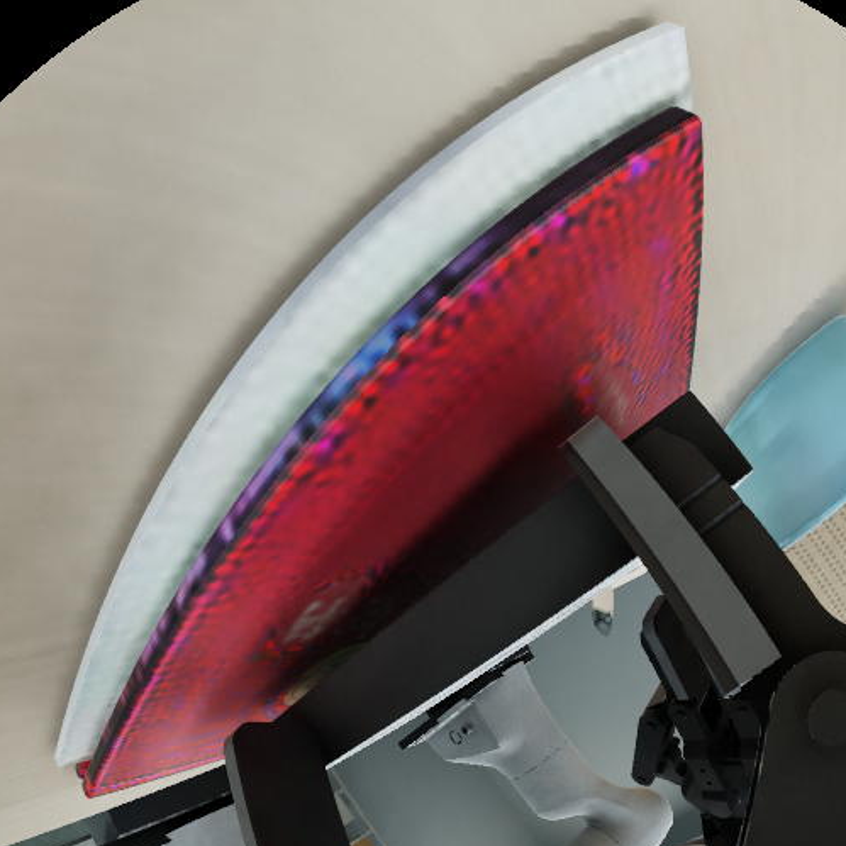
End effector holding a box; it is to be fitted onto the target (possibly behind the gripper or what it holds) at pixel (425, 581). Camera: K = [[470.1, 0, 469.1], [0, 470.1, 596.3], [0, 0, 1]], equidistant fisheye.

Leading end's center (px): [477, 604]
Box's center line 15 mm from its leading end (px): [505, 646]
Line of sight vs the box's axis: 82.0 degrees
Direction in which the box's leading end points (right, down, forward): [-0.55, -0.82, 0.16]
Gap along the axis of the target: 1.6 cm
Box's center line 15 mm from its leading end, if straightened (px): [507, 645]
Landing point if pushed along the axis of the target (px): [447, 564]
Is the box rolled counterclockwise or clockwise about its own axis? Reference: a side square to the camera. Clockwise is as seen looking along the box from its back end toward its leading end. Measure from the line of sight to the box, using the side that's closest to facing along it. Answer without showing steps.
Counterclockwise
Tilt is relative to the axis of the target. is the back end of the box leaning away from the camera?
yes
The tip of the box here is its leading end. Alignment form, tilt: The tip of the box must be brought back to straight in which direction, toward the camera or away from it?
The tip must be brought back 4.9° away from the camera.
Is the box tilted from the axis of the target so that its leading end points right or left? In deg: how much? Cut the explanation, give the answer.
Right, 3.0 degrees
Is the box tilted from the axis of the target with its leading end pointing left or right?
Right
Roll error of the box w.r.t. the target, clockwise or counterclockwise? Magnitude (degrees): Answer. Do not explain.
Counterclockwise, 3.1 degrees
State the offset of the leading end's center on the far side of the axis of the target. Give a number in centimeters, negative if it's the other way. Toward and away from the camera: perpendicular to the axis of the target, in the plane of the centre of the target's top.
-0.1
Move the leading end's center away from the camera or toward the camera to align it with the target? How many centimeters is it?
Away, 0.1 cm
